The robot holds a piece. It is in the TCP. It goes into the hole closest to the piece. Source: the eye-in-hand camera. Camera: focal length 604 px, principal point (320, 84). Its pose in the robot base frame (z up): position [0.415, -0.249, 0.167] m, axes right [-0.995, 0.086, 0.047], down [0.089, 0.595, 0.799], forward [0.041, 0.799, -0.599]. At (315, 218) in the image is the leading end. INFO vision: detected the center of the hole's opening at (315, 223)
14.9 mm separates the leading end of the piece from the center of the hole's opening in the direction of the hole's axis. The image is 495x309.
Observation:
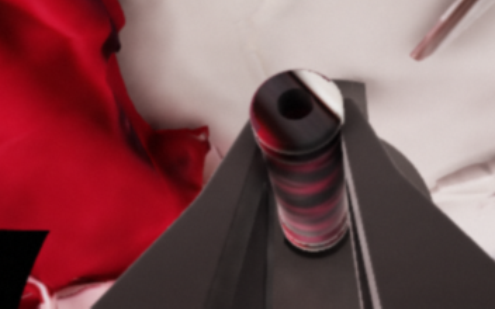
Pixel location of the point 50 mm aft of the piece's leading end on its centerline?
(297, 115)
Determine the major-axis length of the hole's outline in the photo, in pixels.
73 px
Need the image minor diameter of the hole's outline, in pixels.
68 px
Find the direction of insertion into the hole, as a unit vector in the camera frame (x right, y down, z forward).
[0.07, 0.60, 0.80]
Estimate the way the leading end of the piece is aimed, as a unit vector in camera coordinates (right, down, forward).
[0.06, 0.57, 0.82]
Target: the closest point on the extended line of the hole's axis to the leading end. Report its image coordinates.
(311, 199)
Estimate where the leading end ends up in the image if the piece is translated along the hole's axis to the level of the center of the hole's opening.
(319, 241)
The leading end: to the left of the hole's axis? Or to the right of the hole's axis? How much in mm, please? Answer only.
0.0 mm
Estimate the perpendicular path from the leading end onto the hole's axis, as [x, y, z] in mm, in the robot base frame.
[0.7, 0.0, -5.4]
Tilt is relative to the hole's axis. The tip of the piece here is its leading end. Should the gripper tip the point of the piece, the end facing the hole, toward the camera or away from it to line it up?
Toward the camera
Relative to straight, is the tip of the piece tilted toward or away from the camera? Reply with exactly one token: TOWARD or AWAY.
AWAY
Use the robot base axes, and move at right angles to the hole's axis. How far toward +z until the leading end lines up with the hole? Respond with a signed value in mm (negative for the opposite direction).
-5.4
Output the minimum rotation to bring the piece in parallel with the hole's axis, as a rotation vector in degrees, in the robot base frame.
[2, 0, 0]
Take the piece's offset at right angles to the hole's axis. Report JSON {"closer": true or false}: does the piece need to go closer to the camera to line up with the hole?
{"closer": false}
